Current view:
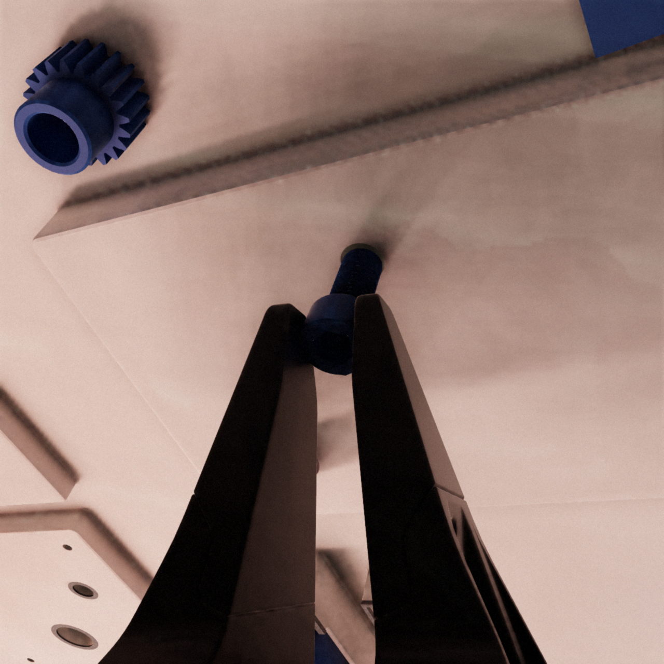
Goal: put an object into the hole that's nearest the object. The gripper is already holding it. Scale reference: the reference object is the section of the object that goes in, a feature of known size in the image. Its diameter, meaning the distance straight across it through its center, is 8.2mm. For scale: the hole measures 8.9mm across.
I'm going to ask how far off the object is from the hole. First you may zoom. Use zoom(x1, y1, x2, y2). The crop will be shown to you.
zoom(270, 200, 430, 360)
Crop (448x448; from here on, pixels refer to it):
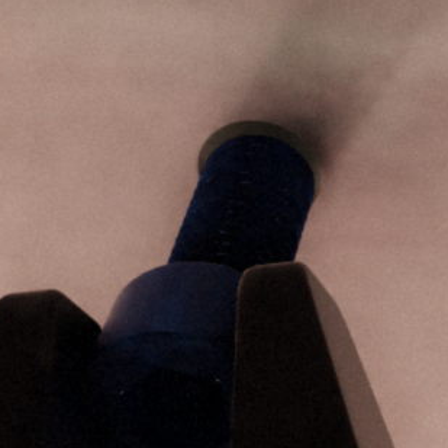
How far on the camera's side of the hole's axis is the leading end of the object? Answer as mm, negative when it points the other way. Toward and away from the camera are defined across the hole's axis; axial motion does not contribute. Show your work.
Leading end at (260, 179), hole at (259, 173)
Gap along the axis ≈ 0.9 mm
Pushed straight in, it lands at (262, 172)
Its miss has a component of 1.8 px toward the camera
Scale that way ≈ 10.83 px/mm
Offset = 1.8 / 10.83 = 0.2 mm
Answer: 0.2
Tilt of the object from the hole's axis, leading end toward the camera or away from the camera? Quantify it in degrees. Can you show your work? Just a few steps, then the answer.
If it were straight, the object would be seen about 38° from end-on
It's seen about 34° from end-on
Its tail end leans 38 - 34 = 4° toward the camera, so its leading end points away from the camera
Answer: away, 4°
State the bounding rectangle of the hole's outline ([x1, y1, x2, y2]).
[199, 122, 320, 222]
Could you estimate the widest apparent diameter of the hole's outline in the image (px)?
123 px
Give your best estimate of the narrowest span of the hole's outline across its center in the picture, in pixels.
97 px
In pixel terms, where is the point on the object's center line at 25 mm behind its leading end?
(184, 386)
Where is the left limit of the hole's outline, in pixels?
(200, 154)
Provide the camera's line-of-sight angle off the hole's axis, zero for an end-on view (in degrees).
38°
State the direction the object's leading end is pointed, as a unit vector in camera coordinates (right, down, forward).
[0.22, -0.59, 0.77]
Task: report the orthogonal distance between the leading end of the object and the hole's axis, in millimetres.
0.2 mm
